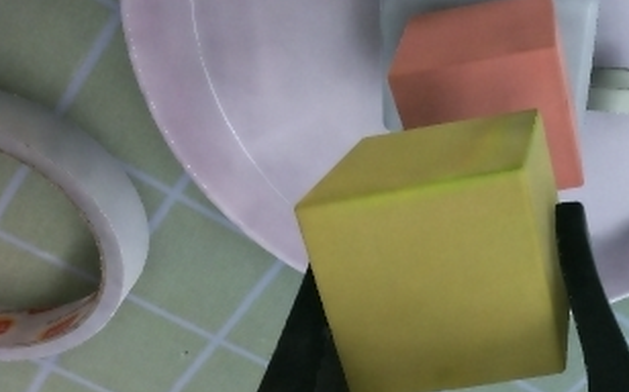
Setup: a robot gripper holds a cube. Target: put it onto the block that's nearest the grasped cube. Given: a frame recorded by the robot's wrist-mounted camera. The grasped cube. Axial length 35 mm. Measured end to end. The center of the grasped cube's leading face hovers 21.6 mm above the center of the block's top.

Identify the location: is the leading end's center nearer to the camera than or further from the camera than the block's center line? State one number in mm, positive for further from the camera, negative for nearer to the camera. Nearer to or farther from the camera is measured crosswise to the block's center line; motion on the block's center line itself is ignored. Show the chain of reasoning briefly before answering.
Leading end at (470, 205), block at (490, 134)
Gap along the axis ≈ 21.6 mm
Pushed straight on, it lands at (477, 148)
Its miss has a component of 15.7 px further from the camera
Scale that way ≈ 4.06 px/mm
Offset = 15.7 / 4.06 = 3.9 mm
Final answer: 3.9

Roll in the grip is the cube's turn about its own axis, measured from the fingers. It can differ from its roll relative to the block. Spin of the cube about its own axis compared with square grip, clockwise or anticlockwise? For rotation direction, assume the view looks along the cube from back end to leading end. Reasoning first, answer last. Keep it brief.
Across its leading end, its midline runs from (383, 220) to (557, 190)
Square in the fingers, that would run from (382, 216) to (558, 195)
So it's rolled about 3° anticlockwise
Final answer: Anticlockwise

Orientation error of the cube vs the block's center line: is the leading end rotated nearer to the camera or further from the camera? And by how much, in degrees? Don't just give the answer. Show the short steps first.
Leading end at (470, 205)
30 mm back along its center line: (440, 277)
If it were straight, that would be at (456, 314)
The difference has a component of 31.3 px nearer to the camera
At about 4.98 px/mm, that's 31.3 / 4.98 = 6.3 mm
Its back end leans asin(6.3 / 30) = 12° that way, so its leading end points further from the camera
Final answer: Further, 12°

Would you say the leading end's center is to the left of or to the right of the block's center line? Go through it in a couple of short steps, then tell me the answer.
Leading end at (470, 205), block at (490, 134)
Gap along the axis ≈ 21.6 mm
Pushed straight on, it lands at (477, 148)
Its miss has a component of 11.2 px to the left
Scale that way ≈ 4.71 px/mm
Offset = 11.2 / 4.71 = 2.4 mm
Final answer: Left

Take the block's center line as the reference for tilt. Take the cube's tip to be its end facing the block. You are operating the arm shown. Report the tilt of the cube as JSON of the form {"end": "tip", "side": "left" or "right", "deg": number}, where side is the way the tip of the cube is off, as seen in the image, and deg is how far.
{"end": "tip", "side": "right", "deg": 6}

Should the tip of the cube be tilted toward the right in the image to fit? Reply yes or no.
no

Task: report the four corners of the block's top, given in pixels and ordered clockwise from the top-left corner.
(384, 75), (556, 44), (586, 187), (430, 215)
